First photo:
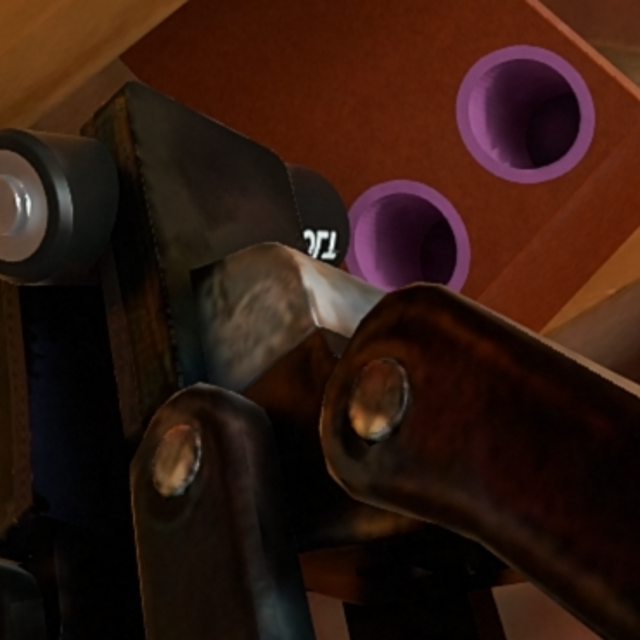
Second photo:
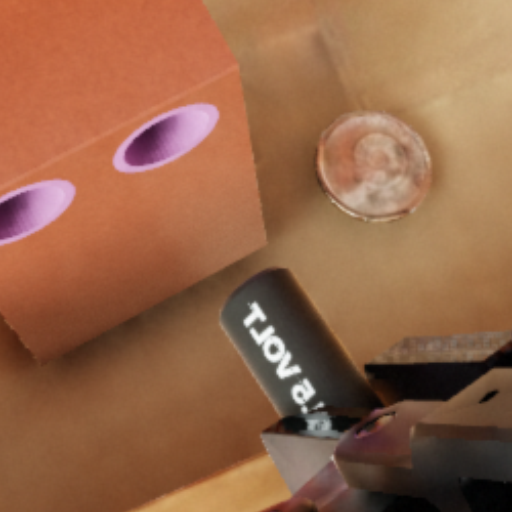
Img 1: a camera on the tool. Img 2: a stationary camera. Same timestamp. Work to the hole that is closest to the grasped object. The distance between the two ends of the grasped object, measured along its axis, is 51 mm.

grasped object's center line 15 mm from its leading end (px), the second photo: (312, 377)
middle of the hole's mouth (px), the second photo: (166, 138)
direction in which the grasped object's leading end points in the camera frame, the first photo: [0.57, 0.05, 0.82]
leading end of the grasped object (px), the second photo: (251, 290)
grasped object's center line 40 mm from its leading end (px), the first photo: (69, 213)
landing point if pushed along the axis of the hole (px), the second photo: (168, 137)
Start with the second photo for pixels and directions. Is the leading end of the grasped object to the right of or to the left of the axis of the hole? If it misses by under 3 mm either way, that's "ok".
ok
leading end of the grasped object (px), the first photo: (304, 223)
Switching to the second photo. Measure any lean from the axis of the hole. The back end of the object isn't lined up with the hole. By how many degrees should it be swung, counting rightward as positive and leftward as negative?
-6°
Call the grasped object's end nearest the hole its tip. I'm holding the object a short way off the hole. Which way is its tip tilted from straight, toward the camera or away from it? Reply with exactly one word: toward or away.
away
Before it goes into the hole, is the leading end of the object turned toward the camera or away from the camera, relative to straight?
away
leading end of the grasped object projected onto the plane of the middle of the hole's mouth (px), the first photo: (402, 248)
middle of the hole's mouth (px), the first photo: (404, 247)
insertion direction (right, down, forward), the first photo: [0.53, 0.16, 0.83]
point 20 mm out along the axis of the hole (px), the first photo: (331, 227)
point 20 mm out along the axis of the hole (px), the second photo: (230, 255)
